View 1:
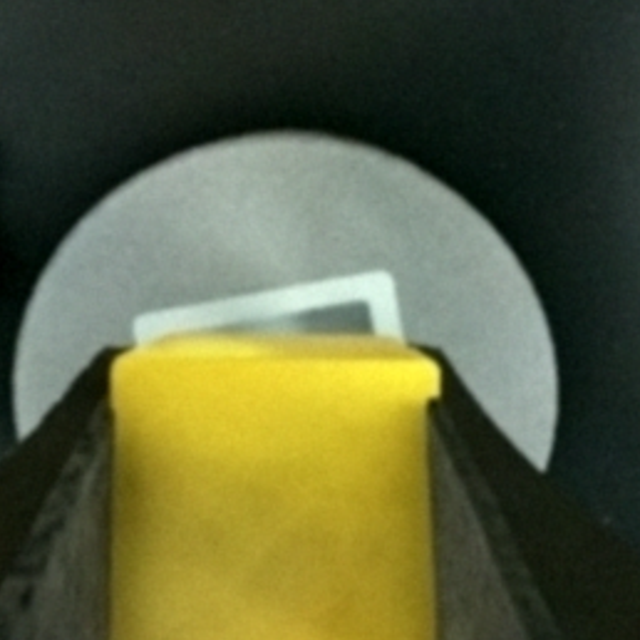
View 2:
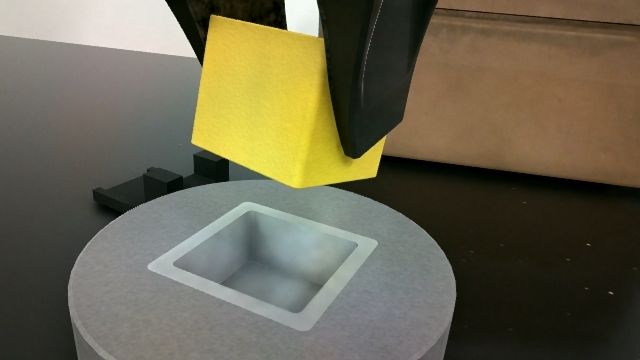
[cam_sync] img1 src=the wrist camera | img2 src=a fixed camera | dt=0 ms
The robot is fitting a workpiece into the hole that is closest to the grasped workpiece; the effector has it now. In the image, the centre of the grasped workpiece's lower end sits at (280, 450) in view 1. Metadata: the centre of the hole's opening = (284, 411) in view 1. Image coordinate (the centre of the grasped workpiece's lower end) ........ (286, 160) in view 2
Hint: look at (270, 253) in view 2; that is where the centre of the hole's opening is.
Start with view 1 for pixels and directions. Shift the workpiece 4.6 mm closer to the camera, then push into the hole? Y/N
No. That move goes the wrong way. Swing the workpiece's tail end 12.4° farther from the camera, pivoting on its leading end. Twist it 11.8° counterclockwise, as seen from its tail end. Move the workpiece 4.6 mm farther from the camera. Then push it straight in.
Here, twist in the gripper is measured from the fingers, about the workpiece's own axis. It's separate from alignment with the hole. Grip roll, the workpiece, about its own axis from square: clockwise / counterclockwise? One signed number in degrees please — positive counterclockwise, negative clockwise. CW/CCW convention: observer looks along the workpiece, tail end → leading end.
-1.2
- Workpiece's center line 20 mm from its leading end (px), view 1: (276, 487)
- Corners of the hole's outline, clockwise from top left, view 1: (161, 335), (369, 297), (403, 484), (205, 518)
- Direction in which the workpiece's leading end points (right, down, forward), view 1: [-0.02, 0.00, 1.00]
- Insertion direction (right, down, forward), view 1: [0.01, -0.21, 0.98]
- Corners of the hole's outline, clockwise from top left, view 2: (169, 264), (250, 209), (360, 243), (298, 315)
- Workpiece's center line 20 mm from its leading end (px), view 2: (302, 82)
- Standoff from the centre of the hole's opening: 25.9 mm
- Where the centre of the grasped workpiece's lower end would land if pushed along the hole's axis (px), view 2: (282, 247)
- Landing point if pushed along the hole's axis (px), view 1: (286, 387)
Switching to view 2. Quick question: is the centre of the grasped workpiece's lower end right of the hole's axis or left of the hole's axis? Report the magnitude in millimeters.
3.3 mm right
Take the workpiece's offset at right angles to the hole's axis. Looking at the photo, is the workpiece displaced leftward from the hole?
No
